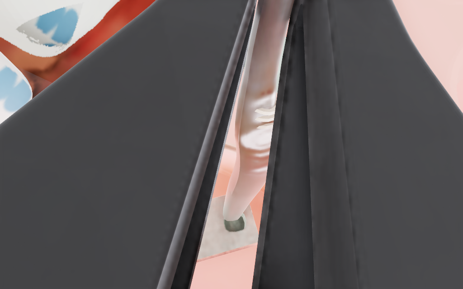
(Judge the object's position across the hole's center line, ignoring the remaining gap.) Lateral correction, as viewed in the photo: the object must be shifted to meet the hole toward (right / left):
Right
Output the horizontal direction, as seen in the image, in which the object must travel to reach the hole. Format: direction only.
right
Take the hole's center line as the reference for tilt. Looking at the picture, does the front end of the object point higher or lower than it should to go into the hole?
lower
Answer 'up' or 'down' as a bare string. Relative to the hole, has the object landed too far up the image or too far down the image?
up
